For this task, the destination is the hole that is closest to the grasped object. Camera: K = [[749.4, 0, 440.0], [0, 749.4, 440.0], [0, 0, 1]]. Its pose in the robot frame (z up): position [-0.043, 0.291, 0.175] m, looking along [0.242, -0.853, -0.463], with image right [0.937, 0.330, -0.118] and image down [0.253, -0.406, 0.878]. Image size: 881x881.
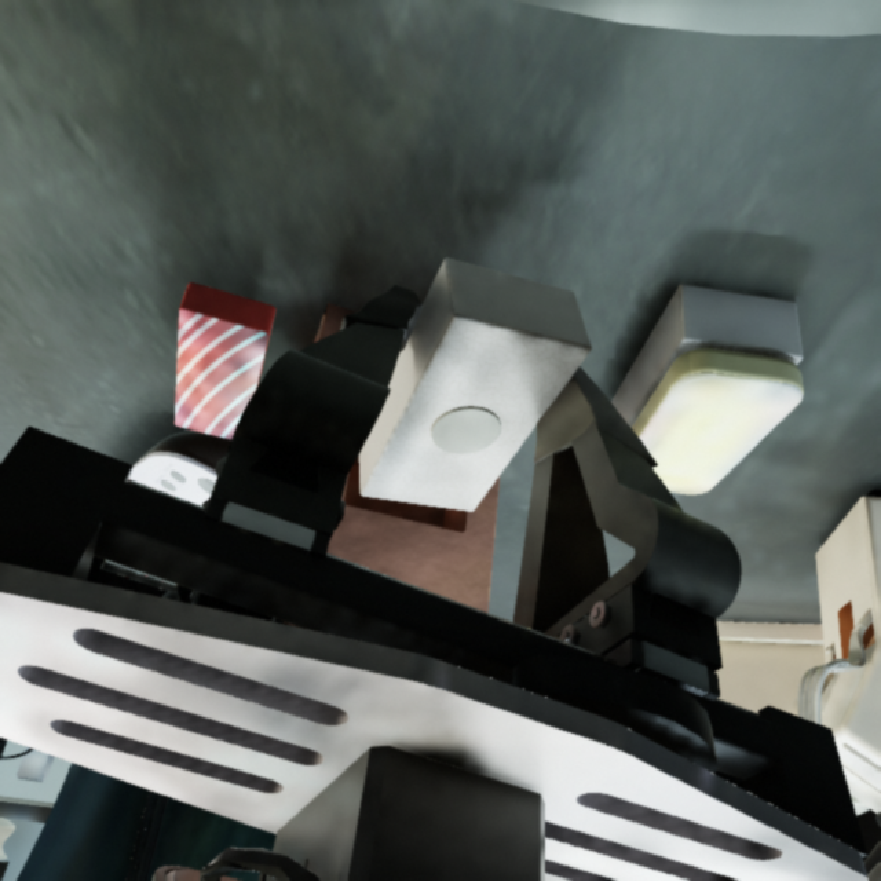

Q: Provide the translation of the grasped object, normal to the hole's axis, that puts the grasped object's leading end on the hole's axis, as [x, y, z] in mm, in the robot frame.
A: [1.2, 0.0, -1.9]
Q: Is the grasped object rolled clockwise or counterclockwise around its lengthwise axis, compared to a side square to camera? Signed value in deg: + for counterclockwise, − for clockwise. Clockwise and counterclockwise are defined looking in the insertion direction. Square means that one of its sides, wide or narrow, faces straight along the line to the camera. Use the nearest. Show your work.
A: Across its leading end, its midline runs from (358, 467) to (469, 485)
Square to the camera, that would run from (364, 446) to (466, 506)
So it's rolled about 28° counterclockwise
=> 28
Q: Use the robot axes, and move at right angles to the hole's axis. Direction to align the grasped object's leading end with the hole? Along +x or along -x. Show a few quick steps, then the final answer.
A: Move right ≈ 1.4 mm, along [0.99, 0.00, -0.12]
Move down in the image ≈ -1.7 mm, along [0.12, 0.00, 0.99]
x: 1.4 × 0.99 + -1.7 × 0.12 = 1.2 mm
=> +x
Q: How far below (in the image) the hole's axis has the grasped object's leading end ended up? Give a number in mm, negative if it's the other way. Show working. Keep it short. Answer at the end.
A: Leading end at (415, 476), hole at (410, 482)
Gap along the axis ≈ 9.1 mm
Pushed straight in, it lands at (406, 487)
Its miss has a component of 5.0 px down in the image
Scale that way ≈ 2.93 px/mm
Offset = 5.0 / 2.93 = 1.7 mm
=> 1.7
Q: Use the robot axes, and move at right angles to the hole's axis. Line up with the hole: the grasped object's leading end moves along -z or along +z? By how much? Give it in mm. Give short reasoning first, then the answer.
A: Move right ≈ 1.4 mm, along [0.99, 0.00, -0.12]
Move down in the image ≈ -1.7 mm, along [0.12, 0.00, 0.99]
z: 1.4 × -0.12 + -1.7 × 0.99 = -1.9 mm
=> -z, 1.9 mm
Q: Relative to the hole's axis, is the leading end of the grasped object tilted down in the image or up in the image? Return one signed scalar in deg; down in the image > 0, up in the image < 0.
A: 14
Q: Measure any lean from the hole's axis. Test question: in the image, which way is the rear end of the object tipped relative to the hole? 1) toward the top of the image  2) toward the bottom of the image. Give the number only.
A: 1
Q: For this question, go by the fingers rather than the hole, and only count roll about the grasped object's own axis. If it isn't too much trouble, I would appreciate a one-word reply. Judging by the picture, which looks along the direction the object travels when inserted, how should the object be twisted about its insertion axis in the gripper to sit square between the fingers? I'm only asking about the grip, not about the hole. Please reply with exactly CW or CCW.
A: CW
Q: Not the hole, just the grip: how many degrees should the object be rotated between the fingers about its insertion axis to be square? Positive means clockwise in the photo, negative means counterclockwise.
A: 13°
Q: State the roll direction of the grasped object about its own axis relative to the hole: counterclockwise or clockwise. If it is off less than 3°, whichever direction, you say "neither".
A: counterclockwise
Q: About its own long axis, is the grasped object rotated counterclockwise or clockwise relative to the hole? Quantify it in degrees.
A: counterclockwise, 7°
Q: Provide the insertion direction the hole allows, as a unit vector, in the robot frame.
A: [0.00, -1.00, 0.00]
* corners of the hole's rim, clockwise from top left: (357, 432), (472, 462), (465, 533), (343, 504)
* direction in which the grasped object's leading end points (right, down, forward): [-0.37, 0.61, 0.70]
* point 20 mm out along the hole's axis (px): (431, 458)
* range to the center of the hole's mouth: 23.9 cm
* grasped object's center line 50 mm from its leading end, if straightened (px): (475, 403)
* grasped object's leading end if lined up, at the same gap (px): (419, 471)
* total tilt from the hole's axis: 15°
